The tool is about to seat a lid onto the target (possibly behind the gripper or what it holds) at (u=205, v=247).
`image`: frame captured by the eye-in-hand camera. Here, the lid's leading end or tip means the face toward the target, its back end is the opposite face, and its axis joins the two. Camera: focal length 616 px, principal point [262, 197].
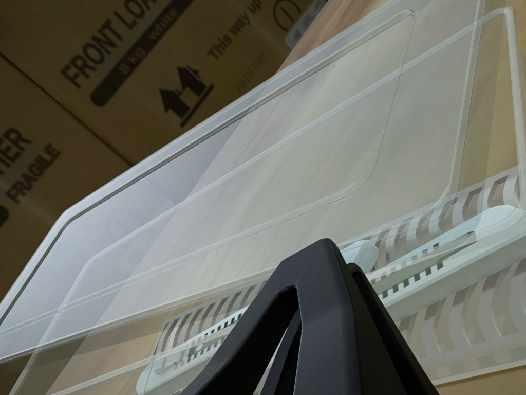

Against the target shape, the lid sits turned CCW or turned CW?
CW
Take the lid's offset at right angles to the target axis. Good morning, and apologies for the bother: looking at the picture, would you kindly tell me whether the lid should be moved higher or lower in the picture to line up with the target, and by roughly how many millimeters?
Higher, by 2.5 mm
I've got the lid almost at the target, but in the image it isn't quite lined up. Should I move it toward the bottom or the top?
top
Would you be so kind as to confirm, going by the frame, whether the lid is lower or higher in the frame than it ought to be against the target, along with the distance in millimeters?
Lower, 2.5 mm
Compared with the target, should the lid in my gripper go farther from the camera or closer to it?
It should go farther from the camera.
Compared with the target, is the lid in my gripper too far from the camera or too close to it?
It's too close to the camera.
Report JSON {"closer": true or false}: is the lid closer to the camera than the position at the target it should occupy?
{"closer": true}
